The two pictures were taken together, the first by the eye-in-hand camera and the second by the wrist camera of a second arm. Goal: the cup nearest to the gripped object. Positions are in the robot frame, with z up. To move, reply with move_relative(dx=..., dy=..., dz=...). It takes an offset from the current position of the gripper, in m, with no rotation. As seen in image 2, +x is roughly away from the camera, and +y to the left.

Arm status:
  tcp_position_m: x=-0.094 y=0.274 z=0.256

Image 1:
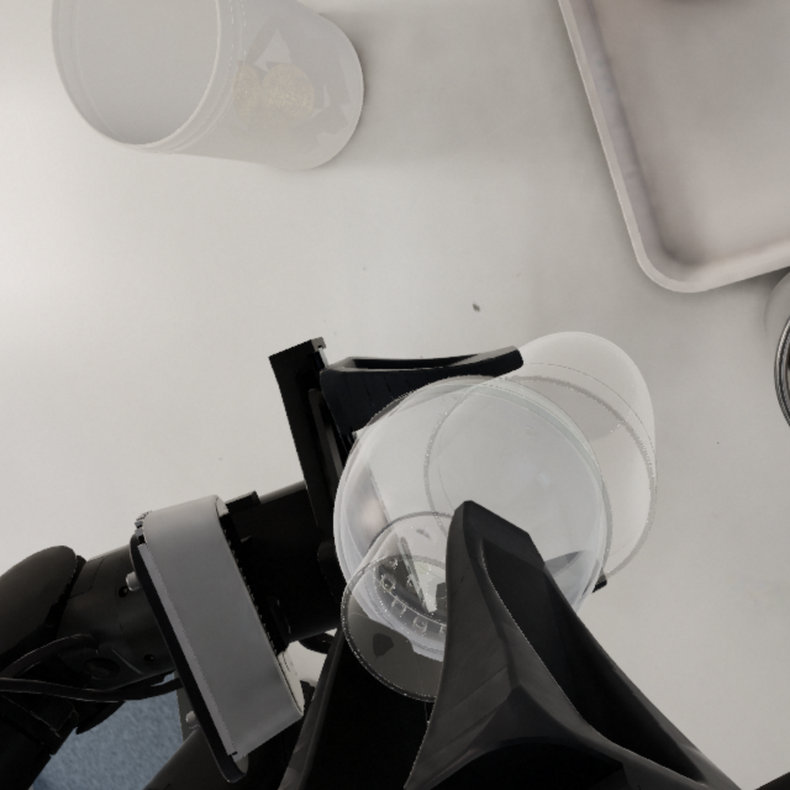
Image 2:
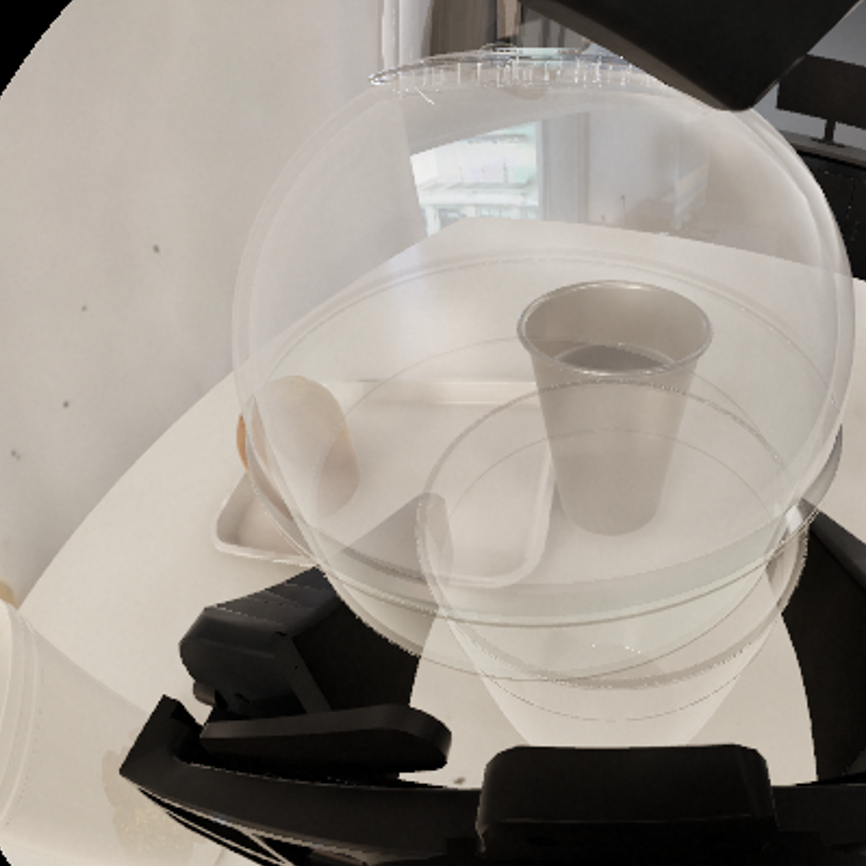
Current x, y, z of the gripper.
x=-0.094 y=0.274 z=0.256

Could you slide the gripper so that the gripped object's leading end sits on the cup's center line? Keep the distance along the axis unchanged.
move_relative(dx=0.009, dy=-0.013, dz=0.000)
